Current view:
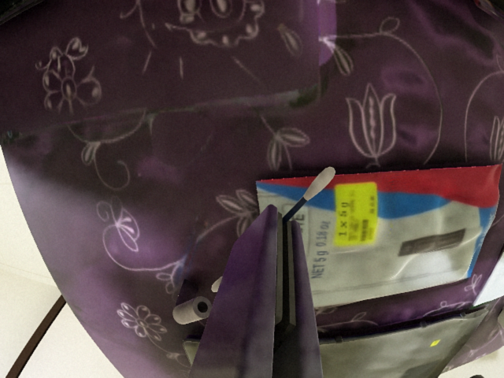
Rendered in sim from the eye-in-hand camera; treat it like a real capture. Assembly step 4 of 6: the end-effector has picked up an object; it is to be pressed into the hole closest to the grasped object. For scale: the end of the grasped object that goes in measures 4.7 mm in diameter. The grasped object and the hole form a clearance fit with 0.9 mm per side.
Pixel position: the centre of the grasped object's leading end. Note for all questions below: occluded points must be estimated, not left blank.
[213, 290]

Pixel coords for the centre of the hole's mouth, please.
[202, 307]

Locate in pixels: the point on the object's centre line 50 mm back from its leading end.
[278, 226]

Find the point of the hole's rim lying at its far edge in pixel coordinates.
[207, 305]

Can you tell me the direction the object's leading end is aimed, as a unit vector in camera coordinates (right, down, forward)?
[-0.58, 0.70, 0.41]

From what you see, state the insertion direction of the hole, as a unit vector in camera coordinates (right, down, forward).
[-0.64, 0.53, 0.56]

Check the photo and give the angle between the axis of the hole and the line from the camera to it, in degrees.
33°

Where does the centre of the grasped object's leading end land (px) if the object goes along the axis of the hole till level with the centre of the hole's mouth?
[198, 296]

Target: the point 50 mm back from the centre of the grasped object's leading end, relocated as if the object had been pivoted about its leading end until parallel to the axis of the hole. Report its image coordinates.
[288, 253]

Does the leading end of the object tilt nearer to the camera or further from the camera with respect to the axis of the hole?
Nearer

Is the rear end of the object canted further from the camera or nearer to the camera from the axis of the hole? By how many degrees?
Further, 5°

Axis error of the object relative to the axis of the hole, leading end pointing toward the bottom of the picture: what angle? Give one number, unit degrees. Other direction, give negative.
+13

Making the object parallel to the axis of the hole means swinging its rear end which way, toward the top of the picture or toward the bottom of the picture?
Down

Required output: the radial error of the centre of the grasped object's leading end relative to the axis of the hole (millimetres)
5.9 mm
